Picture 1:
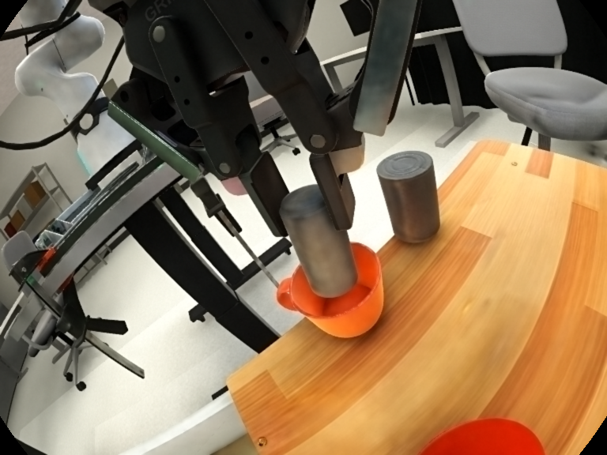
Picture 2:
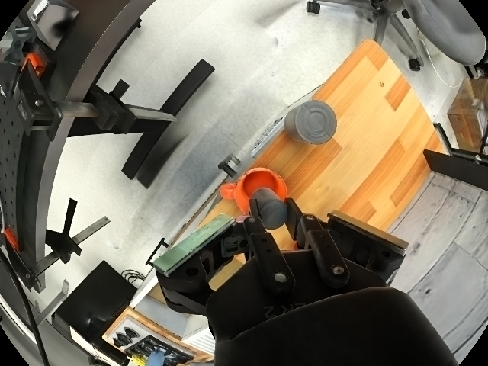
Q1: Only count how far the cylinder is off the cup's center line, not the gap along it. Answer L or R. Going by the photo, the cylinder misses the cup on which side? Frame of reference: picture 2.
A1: R

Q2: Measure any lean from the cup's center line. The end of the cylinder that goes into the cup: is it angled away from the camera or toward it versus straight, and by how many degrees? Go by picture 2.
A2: Away from the camera, 5°

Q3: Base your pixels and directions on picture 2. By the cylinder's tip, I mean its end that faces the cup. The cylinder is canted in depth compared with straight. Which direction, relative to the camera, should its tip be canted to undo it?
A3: Toward the camera

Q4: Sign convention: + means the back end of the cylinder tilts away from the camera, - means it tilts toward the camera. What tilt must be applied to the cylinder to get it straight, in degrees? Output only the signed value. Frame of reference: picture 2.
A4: +5

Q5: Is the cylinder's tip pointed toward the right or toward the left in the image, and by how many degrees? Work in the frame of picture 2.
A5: Toward the left, 6°

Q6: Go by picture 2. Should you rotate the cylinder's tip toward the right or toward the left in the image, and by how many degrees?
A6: Toward the right, 6°

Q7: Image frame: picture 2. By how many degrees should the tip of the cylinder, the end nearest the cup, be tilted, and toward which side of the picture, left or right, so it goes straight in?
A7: 6° to the right

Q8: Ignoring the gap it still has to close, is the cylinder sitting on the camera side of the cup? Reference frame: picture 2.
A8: No

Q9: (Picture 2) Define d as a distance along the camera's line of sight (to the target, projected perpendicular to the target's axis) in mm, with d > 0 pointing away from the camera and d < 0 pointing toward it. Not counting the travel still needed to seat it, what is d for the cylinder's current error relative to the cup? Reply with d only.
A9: 5
